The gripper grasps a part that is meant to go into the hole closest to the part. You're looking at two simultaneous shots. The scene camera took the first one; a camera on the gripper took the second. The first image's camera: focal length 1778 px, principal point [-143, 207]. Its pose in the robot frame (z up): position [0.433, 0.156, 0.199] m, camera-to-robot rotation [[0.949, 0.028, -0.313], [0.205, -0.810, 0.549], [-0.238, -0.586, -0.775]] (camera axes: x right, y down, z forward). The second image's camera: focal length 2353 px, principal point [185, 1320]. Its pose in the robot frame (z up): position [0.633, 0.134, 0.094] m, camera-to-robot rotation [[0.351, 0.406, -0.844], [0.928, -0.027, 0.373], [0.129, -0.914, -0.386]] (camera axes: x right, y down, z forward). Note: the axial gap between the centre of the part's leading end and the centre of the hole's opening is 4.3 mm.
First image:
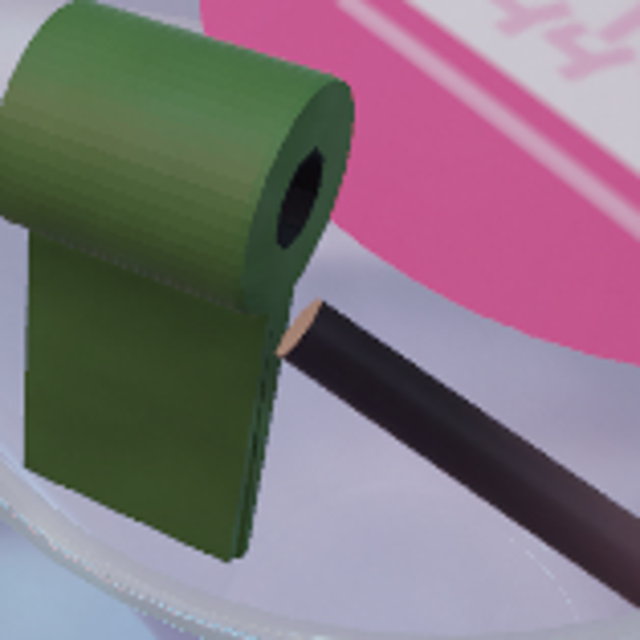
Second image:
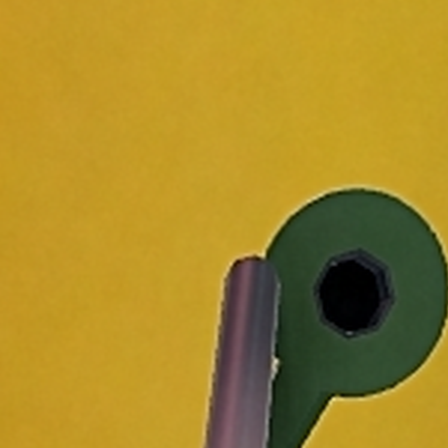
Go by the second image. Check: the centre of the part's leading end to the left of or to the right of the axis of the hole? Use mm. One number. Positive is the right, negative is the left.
-9.1
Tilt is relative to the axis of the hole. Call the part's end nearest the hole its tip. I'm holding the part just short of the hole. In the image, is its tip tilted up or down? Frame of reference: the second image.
Up
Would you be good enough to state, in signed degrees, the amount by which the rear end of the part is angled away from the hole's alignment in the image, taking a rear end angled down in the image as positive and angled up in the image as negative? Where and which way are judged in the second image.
+31°
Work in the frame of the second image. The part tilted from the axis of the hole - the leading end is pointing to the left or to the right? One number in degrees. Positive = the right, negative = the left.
3
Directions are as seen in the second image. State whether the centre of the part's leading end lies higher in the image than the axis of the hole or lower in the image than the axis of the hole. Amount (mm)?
Higher, 1.0 mm
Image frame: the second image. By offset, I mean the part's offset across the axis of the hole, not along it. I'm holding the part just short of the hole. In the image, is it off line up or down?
up
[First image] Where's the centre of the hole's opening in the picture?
[300, 199]
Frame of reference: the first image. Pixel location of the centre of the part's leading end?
[298, 327]
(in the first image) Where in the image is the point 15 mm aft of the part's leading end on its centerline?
[491, 461]
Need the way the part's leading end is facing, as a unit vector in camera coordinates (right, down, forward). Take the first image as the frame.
[-0.82, -0.57, 0.03]
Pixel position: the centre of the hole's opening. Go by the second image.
[354, 294]
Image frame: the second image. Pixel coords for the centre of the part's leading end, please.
[252, 280]
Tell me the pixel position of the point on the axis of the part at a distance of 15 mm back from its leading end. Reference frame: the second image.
[242, 376]
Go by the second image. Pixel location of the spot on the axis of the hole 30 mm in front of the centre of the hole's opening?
[372, 288]
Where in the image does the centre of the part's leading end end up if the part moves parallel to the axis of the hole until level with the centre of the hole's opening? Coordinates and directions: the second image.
[252, 281]
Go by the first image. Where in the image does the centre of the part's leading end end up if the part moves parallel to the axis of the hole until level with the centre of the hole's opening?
[238, 303]
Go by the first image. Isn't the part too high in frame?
No
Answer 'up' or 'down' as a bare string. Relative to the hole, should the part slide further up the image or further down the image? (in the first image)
up
